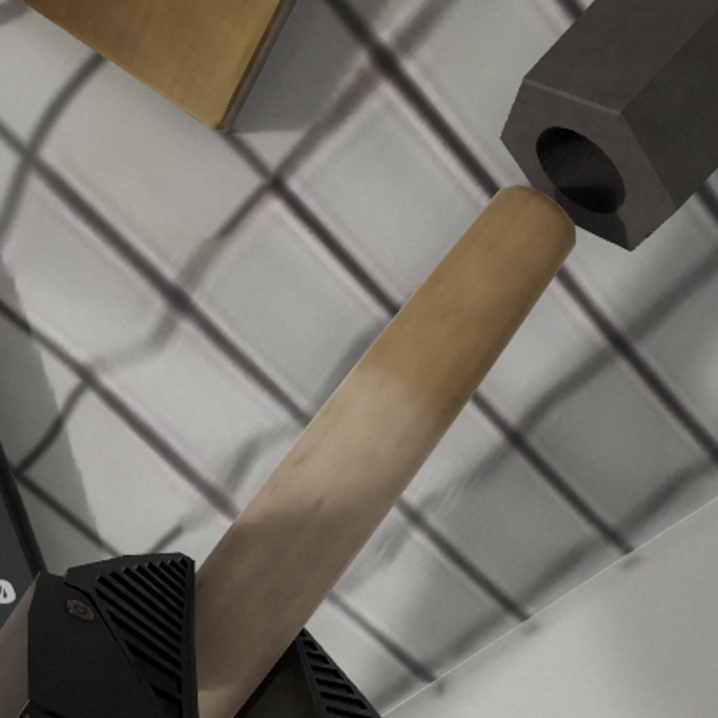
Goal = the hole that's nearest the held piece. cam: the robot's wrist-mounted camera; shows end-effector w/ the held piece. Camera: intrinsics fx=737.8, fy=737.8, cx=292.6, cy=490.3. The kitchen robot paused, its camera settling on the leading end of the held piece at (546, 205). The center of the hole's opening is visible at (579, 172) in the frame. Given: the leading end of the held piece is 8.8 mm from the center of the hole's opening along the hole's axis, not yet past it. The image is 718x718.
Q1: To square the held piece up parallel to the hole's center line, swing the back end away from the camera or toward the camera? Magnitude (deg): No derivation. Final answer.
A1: Toward, 8°
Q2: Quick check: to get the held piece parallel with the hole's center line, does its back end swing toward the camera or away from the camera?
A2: Toward
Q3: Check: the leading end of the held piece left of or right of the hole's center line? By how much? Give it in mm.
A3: 0 mm
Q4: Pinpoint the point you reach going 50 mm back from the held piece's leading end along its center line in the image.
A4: (388, 414)
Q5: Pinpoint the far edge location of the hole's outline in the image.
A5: (560, 191)
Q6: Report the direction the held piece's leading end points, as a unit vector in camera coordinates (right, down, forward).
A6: [0.59, -0.79, -0.19]
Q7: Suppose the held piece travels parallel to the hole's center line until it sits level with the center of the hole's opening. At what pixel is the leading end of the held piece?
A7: (578, 171)
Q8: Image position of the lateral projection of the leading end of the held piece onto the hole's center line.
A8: (547, 206)
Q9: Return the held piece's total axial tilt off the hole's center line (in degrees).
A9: 10°
